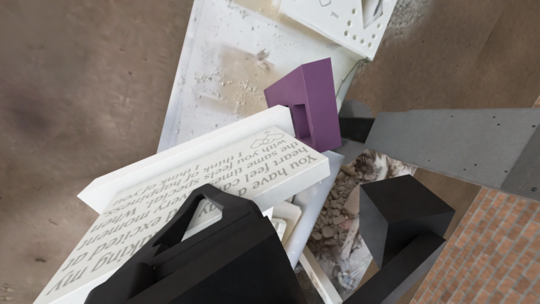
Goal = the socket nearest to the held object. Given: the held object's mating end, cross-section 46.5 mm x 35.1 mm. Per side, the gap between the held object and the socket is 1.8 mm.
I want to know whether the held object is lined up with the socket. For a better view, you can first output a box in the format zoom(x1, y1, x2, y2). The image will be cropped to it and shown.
zoom(190, 50, 330, 190)
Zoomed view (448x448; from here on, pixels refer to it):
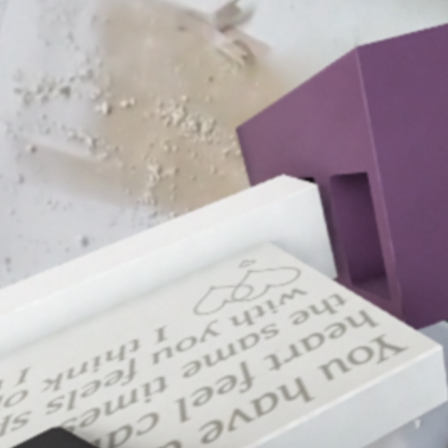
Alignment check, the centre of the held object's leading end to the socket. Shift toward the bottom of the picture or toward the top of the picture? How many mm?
Down, 0.9 mm
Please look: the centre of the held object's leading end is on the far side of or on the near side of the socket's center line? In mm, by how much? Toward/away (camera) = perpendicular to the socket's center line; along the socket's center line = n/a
Unclear from this view: somewhere between 28.0 mm to the near side and 15.0 mm to the near side. A closer look or another angle would help.
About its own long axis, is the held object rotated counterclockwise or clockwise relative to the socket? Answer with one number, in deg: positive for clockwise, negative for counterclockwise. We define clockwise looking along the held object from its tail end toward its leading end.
11
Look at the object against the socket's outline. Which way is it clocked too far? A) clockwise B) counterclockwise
A
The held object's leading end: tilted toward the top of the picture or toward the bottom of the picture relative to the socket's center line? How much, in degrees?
Up, 6°
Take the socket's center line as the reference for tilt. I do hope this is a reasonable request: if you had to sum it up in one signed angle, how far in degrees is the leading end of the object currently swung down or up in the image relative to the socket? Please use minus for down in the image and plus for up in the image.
+6°
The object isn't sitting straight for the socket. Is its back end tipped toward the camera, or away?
Toward
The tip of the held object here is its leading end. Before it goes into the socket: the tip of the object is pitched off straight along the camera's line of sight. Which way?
Away from the lens
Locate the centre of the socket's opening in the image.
(312, 226)
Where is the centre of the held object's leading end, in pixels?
(310, 225)
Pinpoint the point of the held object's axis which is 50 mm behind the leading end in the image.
(218, 265)
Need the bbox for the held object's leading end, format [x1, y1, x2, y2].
[283, 173, 338, 277]
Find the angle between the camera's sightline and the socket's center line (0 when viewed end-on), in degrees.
73°
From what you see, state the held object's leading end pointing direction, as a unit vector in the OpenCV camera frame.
[0.89, -0.42, 0.21]
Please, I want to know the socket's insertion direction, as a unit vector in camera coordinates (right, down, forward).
[0.94, -0.31, 0.14]
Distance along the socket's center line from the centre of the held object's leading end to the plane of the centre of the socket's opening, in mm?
5.8 mm
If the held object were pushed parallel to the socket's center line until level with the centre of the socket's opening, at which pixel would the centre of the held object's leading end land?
(321, 221)
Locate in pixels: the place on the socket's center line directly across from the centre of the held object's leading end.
(301, 229)
